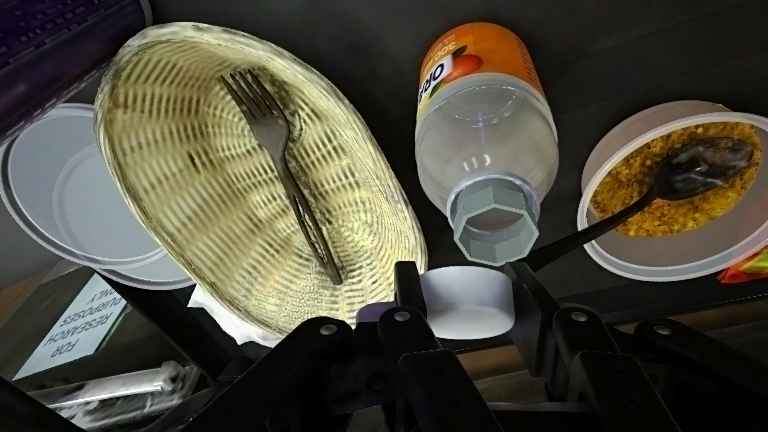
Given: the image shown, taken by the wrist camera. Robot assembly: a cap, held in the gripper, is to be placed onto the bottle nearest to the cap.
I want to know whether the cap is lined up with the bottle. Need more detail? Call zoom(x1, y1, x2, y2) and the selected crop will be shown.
zoom(330, 140, 600, 410)
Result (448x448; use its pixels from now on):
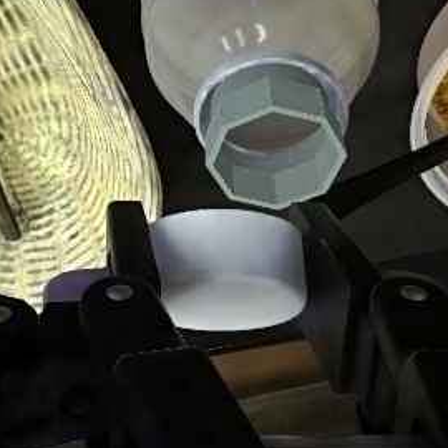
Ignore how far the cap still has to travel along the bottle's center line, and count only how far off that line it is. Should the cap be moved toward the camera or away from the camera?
toward the camera
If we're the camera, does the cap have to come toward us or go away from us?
toward us
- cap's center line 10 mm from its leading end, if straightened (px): [220, 279]
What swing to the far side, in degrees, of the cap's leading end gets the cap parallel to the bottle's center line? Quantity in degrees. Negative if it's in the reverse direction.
+21
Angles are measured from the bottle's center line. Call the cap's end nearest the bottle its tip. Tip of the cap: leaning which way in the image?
Right
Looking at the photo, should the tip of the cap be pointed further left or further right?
It should be pointed further left.
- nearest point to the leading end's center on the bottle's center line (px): [282, 204]
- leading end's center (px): [217, 242]
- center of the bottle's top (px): [275, 161]
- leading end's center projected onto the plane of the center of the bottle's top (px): [215, 198]
